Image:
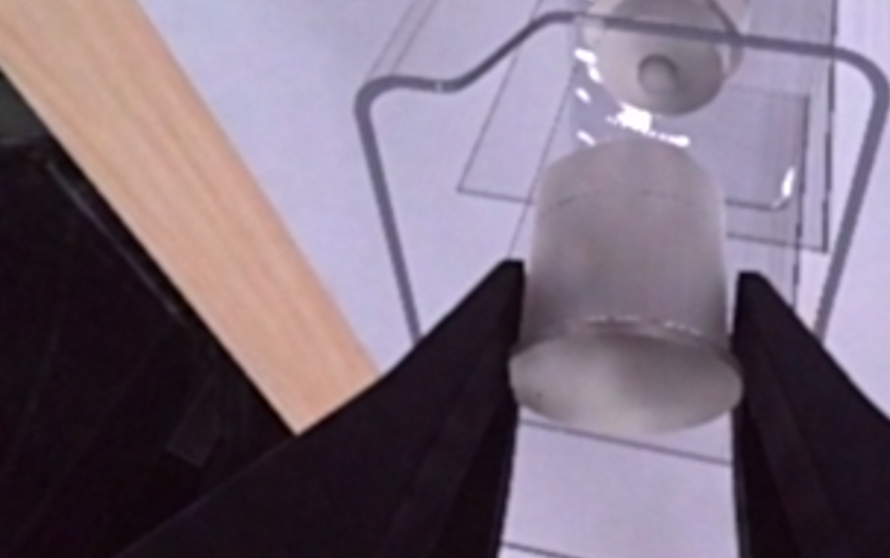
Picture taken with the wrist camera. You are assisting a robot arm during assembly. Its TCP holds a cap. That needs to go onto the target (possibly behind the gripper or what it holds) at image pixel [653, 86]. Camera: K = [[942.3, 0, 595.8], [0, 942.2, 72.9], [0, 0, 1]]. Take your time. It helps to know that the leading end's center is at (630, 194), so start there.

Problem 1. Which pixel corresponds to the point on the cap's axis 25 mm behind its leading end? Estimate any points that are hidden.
(622, 378)
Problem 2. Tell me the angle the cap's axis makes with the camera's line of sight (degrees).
55°
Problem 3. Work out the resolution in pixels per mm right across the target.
7.1
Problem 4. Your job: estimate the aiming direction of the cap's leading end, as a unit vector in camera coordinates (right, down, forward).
[0.06, -0.74, 0.67]
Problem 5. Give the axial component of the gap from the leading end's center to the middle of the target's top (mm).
17.6 mm
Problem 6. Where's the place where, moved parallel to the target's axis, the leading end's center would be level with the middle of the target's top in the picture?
(653, 102)
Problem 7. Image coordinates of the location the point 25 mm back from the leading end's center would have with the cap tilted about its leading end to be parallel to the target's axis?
(587, 363)
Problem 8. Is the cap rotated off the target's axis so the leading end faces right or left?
left
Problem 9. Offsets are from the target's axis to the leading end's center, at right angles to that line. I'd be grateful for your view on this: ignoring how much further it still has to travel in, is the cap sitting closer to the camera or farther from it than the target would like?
farther
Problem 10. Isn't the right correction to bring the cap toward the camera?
Yes
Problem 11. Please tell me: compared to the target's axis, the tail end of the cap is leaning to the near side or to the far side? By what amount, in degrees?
far side, 4°
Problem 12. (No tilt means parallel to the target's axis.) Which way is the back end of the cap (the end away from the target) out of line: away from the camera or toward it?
Away from the camera
